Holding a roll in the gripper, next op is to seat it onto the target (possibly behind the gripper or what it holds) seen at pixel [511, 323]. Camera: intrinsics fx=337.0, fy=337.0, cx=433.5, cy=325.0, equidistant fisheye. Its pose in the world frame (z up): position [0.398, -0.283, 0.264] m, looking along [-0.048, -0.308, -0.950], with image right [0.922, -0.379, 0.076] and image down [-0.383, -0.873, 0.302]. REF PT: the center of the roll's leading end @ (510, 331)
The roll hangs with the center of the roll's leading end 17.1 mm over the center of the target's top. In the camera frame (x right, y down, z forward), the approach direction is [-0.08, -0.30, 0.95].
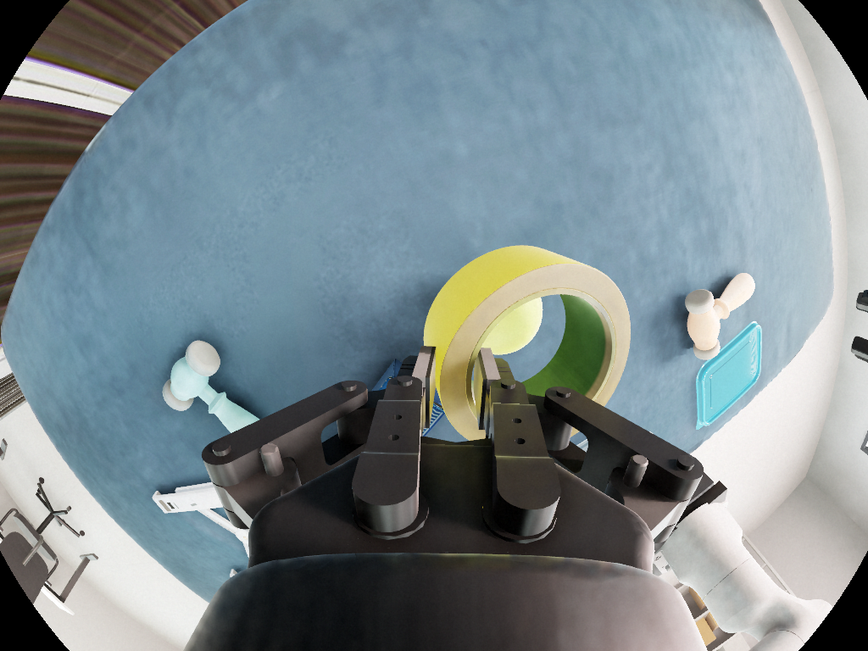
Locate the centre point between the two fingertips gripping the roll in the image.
(455, 372)

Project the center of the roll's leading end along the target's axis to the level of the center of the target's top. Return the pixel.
(503, 323)

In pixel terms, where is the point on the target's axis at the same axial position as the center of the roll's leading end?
(519, 331)

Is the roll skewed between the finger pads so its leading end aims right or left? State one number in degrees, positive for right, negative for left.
-13

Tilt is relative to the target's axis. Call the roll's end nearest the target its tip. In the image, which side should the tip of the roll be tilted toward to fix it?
Right

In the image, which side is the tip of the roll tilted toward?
Left

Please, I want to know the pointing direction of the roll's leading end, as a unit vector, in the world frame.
[-0.06, 0.10, -0.99]

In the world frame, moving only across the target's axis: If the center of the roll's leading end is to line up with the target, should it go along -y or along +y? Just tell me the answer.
-y

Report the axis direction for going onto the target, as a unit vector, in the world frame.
[0.00, 0.00, -1.00]

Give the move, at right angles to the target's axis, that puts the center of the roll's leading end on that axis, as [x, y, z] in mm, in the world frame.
[4.8, -2.3, 0.0]

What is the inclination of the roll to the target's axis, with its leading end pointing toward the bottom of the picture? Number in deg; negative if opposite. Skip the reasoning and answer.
-4
